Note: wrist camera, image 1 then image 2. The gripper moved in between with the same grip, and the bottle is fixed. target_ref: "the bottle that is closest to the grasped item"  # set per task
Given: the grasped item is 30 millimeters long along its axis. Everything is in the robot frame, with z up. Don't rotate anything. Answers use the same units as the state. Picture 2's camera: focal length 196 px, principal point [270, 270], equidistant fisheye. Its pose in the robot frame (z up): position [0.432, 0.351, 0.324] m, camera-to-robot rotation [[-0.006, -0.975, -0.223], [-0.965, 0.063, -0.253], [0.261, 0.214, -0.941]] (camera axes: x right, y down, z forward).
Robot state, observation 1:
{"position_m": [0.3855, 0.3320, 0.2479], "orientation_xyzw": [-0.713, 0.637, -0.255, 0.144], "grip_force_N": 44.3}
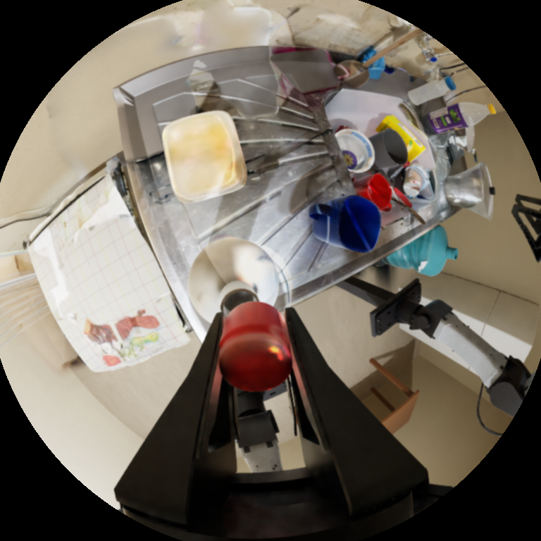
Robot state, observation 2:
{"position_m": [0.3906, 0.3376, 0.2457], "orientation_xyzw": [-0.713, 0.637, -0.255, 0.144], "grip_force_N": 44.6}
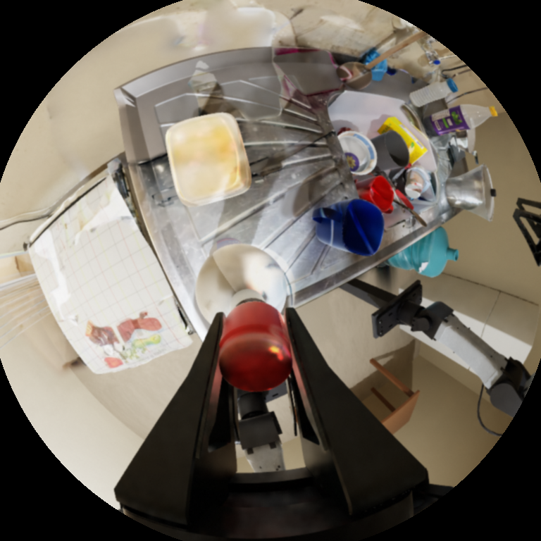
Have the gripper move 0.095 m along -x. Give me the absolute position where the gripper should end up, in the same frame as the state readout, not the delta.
[0.2956, 0.3376, 0.2457]
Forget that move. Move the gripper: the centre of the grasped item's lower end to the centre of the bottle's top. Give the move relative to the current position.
[-0.0034, -0.0016, -0.0187]
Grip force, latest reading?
44.6 N
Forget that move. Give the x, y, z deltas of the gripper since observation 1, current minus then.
[0.0051, 0.0056, -0.0022]
